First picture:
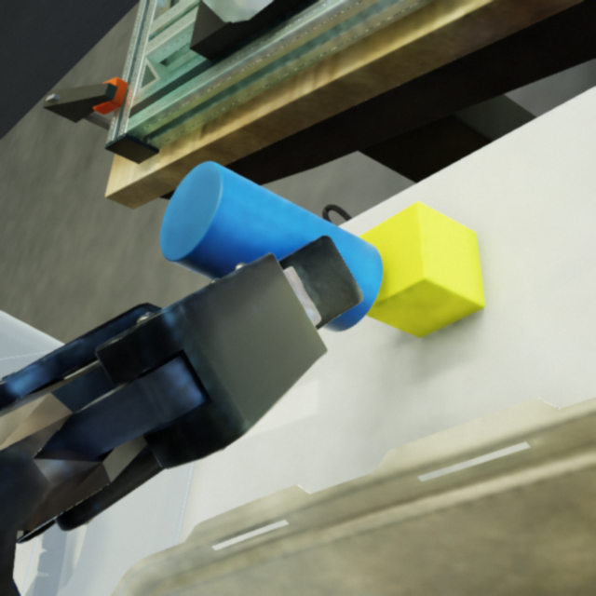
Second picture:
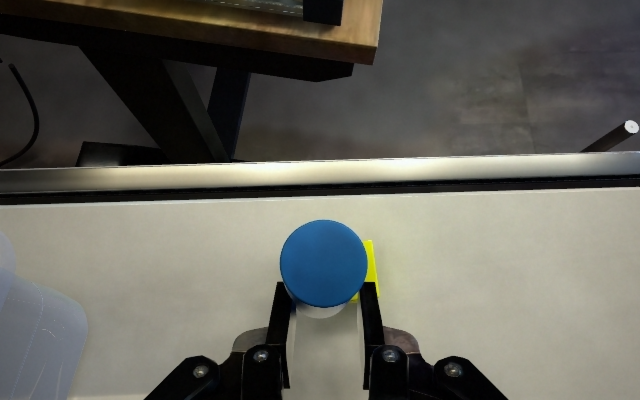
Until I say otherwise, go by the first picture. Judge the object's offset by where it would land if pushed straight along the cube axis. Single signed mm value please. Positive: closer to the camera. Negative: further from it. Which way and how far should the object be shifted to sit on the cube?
7
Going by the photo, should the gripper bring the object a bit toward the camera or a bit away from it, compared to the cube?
A bit toward the camera, 7 mm.
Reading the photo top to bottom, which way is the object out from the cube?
Toward the bottom
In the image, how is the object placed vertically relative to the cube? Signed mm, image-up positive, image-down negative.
-14 mm
